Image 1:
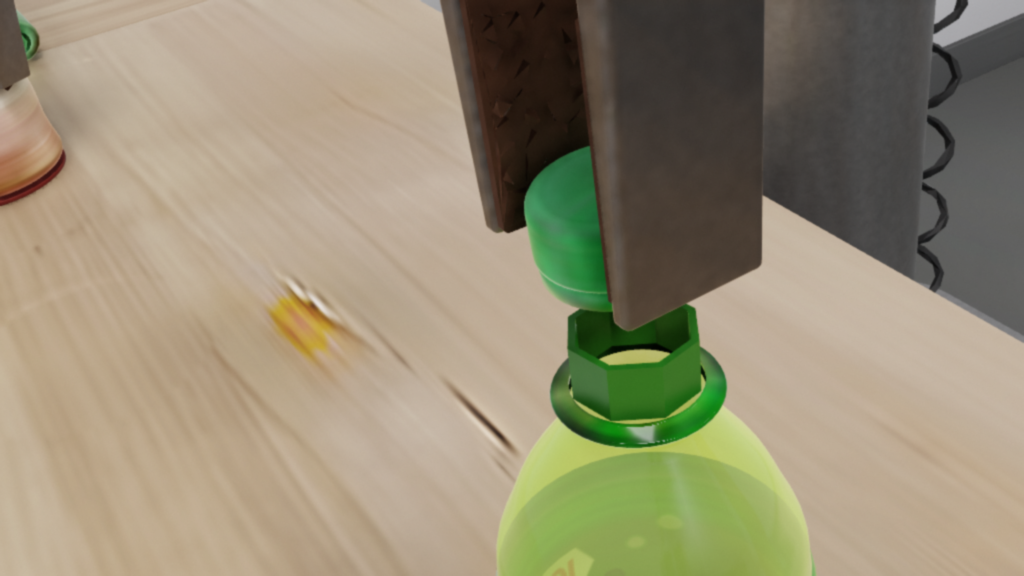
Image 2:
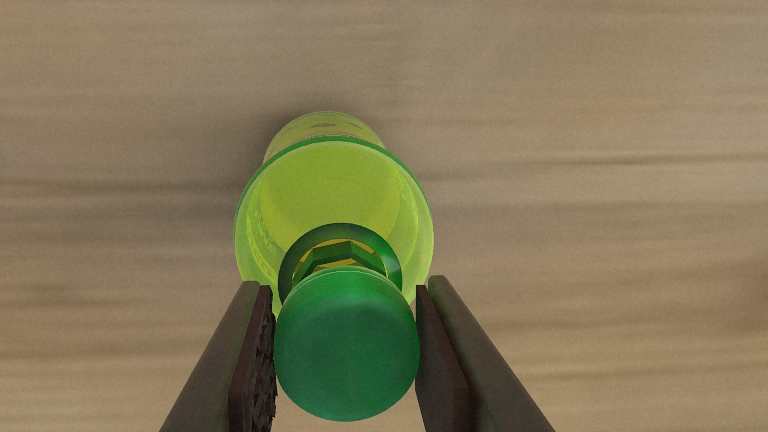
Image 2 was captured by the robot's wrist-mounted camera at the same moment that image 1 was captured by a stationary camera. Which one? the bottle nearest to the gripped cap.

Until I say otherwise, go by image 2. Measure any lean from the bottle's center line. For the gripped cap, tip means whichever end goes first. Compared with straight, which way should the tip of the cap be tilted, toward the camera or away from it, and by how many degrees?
Away from the camera, 5.3°
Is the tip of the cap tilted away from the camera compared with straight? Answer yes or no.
no
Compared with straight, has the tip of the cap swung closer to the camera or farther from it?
closer
